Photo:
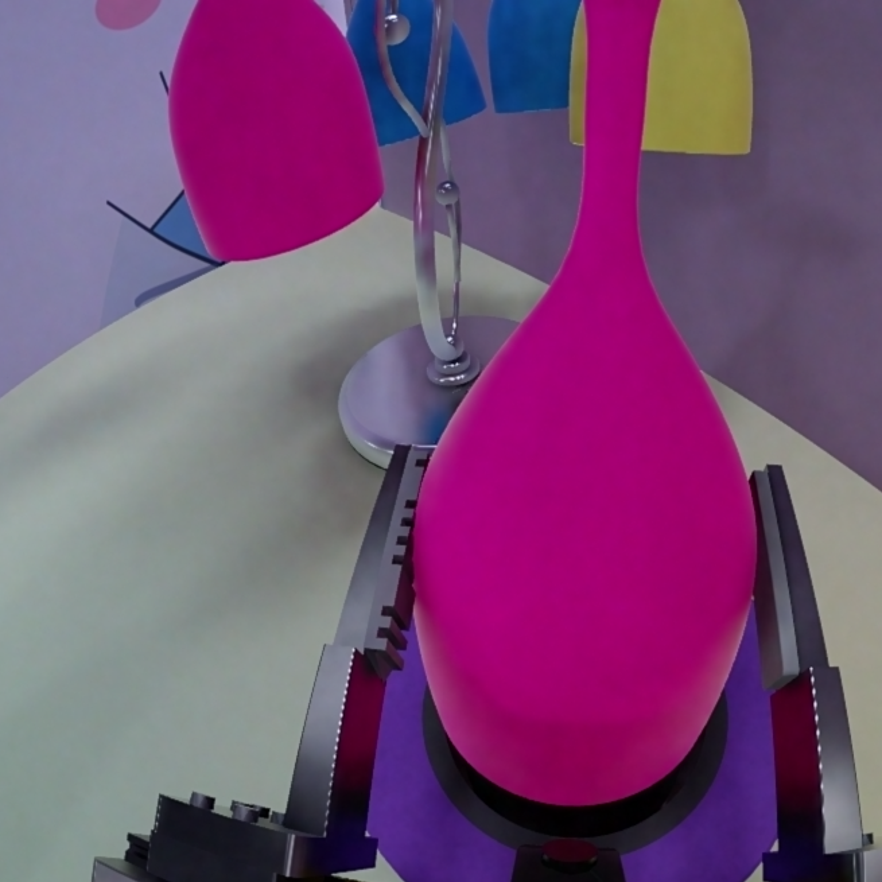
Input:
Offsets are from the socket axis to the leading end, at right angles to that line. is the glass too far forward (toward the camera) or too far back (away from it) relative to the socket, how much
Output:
too far back, 4.6 mm

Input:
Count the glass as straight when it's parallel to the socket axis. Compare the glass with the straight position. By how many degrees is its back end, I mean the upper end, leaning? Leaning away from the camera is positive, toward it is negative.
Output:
+7°

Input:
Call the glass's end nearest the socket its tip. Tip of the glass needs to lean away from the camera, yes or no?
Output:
Yes

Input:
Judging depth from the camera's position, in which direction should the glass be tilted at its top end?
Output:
Toward the camera's position

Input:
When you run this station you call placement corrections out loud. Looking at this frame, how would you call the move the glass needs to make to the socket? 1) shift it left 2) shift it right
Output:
2

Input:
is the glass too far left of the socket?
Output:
yes

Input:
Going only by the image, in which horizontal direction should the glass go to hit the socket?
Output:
Rightward
